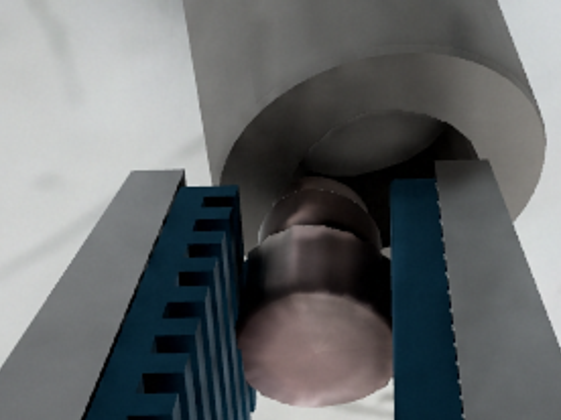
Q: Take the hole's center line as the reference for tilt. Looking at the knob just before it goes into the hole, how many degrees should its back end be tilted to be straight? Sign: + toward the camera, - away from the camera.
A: -10°
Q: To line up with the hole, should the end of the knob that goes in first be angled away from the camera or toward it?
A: toward
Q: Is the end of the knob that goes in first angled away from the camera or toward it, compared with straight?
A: away
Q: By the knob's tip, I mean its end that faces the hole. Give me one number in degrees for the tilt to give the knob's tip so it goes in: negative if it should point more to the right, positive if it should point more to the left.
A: +9°
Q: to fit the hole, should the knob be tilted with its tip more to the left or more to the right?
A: left
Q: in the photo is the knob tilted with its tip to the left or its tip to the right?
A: right
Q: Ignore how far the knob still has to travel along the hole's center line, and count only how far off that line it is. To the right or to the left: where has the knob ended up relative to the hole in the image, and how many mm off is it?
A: To the left, 5 mm
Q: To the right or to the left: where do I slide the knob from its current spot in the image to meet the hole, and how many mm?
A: To the right, 5 mm
